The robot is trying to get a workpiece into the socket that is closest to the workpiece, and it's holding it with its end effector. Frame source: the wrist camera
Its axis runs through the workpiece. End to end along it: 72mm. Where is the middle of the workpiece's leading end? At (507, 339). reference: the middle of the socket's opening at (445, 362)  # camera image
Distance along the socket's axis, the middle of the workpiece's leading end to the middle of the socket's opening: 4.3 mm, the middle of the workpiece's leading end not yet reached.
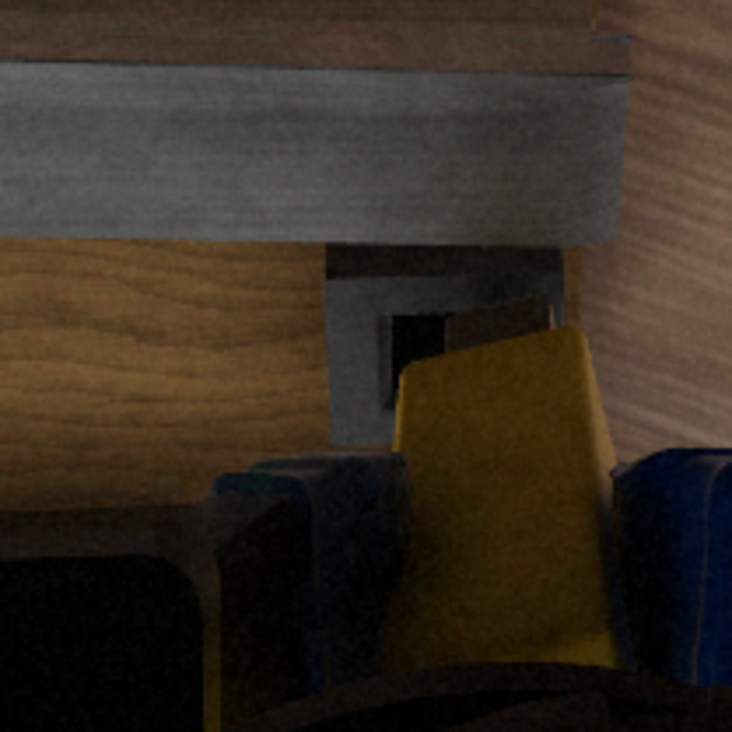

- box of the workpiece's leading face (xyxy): [452, 287, 563, 391]
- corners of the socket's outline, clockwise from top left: (381, 318), (509, 314), (506, 403), (382, 408)
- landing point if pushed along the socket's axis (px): (506, 313)
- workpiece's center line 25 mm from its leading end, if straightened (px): (517, 512)
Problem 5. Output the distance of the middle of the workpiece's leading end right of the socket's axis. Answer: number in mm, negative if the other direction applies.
7
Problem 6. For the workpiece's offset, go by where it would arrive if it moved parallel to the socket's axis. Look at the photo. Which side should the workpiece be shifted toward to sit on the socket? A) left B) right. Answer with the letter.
A
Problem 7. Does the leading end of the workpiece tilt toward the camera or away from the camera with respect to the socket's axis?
away
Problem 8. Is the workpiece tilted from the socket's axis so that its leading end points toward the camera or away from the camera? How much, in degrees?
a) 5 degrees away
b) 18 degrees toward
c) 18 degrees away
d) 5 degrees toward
c
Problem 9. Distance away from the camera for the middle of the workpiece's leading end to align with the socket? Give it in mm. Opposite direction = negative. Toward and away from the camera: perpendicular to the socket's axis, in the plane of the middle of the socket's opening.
7
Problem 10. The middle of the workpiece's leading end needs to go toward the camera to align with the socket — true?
no
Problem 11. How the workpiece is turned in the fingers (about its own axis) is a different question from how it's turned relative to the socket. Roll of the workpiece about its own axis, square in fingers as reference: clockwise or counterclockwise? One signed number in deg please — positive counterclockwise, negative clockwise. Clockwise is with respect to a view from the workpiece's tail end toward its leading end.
12
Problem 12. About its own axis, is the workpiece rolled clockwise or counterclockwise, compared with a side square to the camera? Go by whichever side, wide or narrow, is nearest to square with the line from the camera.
counterclockwise
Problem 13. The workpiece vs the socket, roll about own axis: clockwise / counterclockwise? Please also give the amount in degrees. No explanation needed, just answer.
14 degrees counterclockwise
